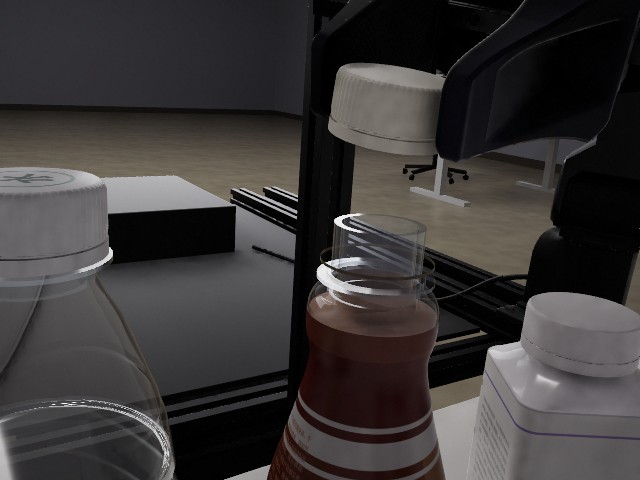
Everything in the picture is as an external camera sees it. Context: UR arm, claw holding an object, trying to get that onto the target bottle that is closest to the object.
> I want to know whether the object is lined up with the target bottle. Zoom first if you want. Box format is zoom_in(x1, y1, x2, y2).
zoom_in(290, 70, 520, 300)
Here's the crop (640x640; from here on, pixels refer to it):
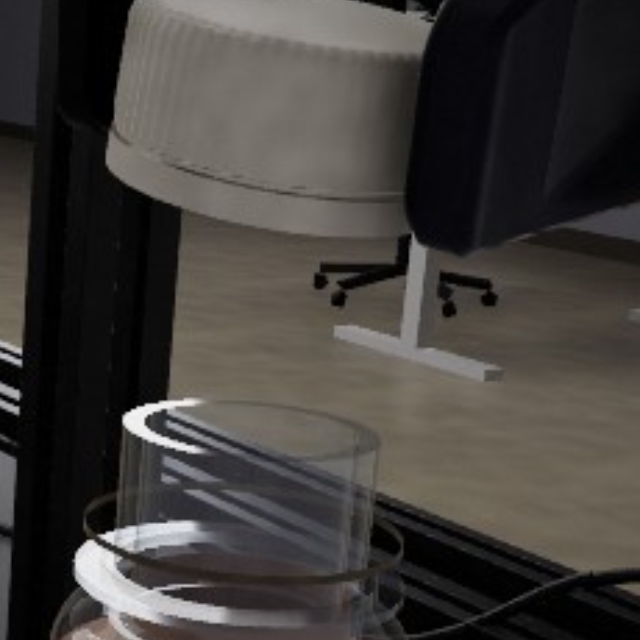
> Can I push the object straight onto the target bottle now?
Not yet. Tilt the object's rear end 6 degrees left and 9 degrees to the far side, pivoting on its lower end. Then guide it straight on.
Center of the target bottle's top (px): (251, 428)
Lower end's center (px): (271, 183)
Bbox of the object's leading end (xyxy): [106, 137, 436, 237]
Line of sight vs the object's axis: 76 degrees
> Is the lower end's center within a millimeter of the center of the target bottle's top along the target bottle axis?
No
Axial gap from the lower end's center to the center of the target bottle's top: 23.9 mm
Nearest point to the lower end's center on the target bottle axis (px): (273, 183)
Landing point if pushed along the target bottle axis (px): (249, 428)
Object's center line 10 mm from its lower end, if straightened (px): (280, 75)
